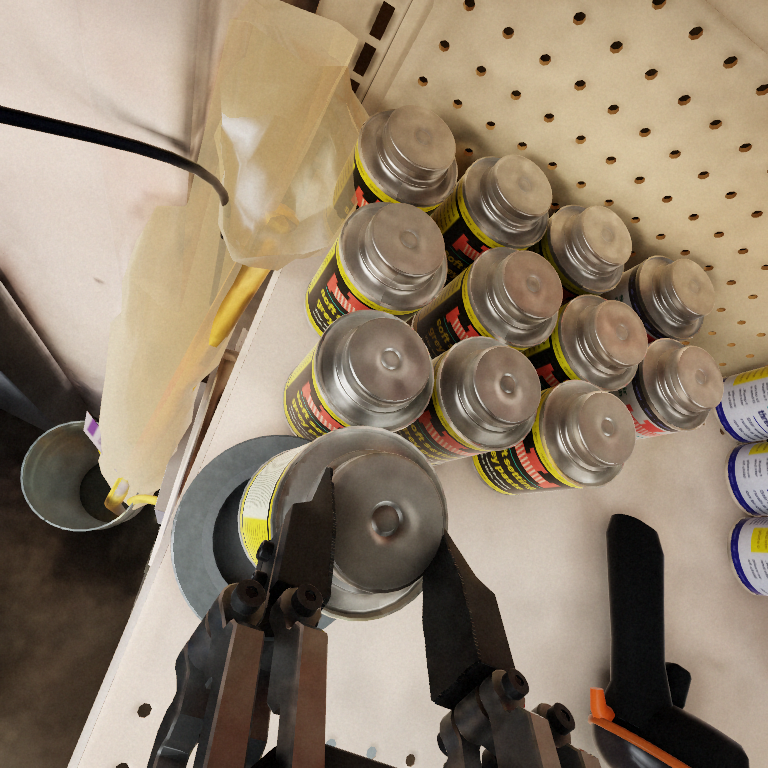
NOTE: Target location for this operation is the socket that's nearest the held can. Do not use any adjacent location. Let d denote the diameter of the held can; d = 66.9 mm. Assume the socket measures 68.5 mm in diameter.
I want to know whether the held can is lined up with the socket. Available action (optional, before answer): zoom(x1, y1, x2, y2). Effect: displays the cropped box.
zoom(150, 370, 460, 680)
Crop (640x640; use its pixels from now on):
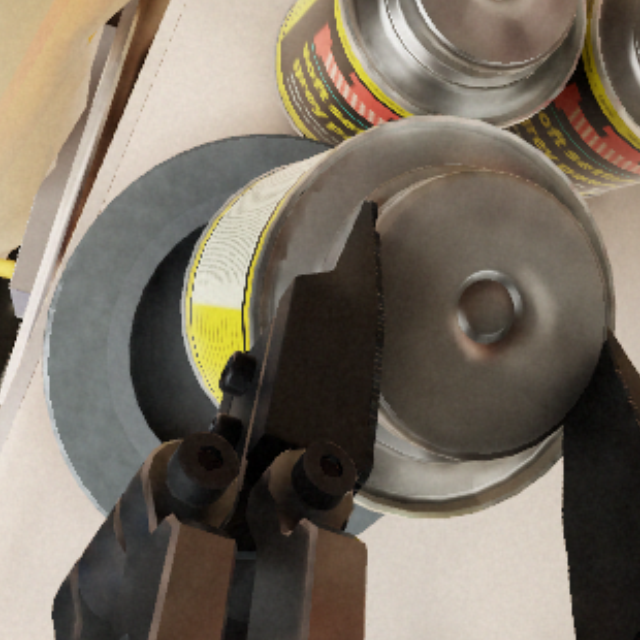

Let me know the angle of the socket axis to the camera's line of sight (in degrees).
12

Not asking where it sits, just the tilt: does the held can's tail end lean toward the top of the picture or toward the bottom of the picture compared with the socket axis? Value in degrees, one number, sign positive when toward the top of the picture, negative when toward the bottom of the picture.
-2

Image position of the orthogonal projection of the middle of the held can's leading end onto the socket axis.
(292, 341)

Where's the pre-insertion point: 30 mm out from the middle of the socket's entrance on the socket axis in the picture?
(296, 342)

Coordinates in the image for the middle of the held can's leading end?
(324, 300)

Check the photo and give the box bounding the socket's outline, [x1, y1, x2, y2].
[129, 206, 396, 485]

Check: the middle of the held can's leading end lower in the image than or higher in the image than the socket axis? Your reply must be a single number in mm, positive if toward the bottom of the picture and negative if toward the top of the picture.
-9.6

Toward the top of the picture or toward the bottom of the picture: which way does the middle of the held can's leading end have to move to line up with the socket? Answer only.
down

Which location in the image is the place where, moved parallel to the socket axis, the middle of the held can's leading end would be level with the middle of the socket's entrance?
(300, 302)

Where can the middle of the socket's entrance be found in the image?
(270, 340)

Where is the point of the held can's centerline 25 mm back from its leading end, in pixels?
(354, 302)

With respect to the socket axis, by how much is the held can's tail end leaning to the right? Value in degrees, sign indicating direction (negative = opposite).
1

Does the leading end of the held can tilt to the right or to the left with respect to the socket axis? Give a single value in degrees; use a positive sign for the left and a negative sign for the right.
1
